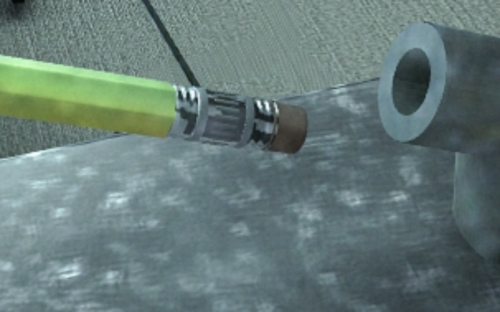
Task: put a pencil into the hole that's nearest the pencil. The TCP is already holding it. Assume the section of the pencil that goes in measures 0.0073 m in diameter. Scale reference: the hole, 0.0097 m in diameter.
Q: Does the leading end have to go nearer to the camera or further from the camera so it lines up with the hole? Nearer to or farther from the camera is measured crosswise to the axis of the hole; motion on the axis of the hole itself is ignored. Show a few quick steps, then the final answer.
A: Leading end at [298, 130], hole at [410, 81]
Gap along the axis ≈ 15.5 mm
Pushed straight in, it lands at [394, 146]
Its miss has a component of 4.3 px further from the camera
Scale that way ≈ 3.76 px/mm
Offset = 4.3 / 3.76 = 1.1 mm
Answer: nearer

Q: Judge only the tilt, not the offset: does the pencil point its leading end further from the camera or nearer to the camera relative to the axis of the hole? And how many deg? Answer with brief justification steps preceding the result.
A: If it were straight, the pencil would be seen about 63° from end-on
It's seen about 64° from end-on
Its rear end leans 64 - 63 = 1° further from the camera, so its leading end points nearer to the camera
Answer: nearer, 1°

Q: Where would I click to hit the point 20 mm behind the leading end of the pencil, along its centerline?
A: [162, 109]

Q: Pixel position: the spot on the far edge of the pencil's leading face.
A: [287, 127]

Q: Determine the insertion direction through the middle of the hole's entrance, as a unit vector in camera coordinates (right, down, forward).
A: [0.92, 0.15, 0.37]

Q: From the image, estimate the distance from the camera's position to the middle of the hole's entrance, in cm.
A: 17.0 cm

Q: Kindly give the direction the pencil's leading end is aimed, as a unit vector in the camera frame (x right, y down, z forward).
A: [0.93, 0.13, 0.35]

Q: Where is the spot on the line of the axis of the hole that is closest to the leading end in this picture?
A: [314, 63]

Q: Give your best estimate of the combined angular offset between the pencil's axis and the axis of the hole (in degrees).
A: 2°
